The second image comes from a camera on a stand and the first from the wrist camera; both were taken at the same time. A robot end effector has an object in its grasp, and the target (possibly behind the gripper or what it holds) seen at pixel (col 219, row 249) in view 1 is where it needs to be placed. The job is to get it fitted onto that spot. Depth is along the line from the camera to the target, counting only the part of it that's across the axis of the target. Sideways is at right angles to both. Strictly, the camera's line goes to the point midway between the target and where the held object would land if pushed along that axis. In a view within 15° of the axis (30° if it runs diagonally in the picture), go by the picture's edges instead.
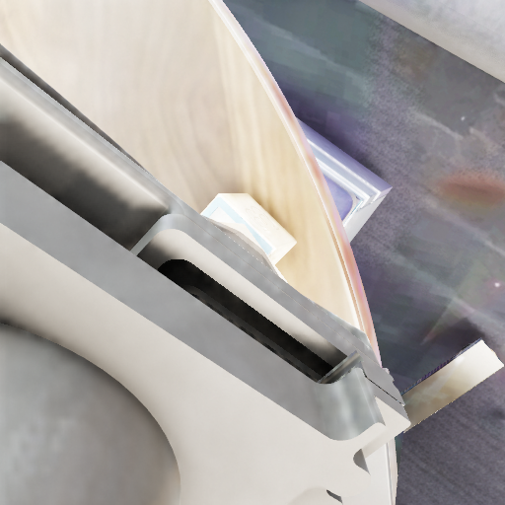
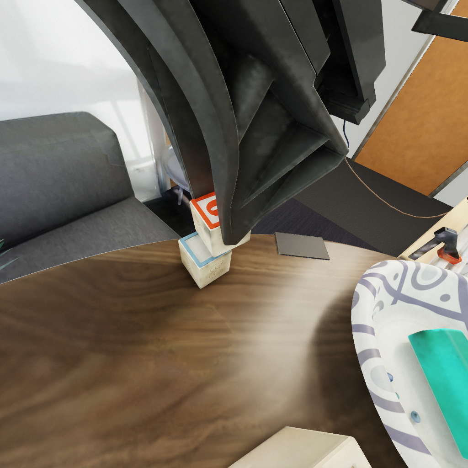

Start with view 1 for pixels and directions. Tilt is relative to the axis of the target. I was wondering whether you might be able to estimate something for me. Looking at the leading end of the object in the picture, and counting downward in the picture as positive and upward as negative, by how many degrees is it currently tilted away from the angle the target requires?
+6°
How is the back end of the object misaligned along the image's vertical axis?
Tilted up
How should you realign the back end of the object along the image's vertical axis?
Tilt it down
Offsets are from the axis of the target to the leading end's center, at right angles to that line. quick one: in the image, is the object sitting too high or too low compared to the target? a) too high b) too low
b
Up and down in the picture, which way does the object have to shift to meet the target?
Up
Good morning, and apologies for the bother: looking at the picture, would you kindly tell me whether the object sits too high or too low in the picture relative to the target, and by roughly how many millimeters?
Too low, by 13.3 mm
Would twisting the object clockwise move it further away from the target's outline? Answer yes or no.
Yes
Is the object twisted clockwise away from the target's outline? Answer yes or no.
Yes
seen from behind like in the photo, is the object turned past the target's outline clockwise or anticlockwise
clockwise
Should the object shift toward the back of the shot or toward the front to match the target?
Toward the back
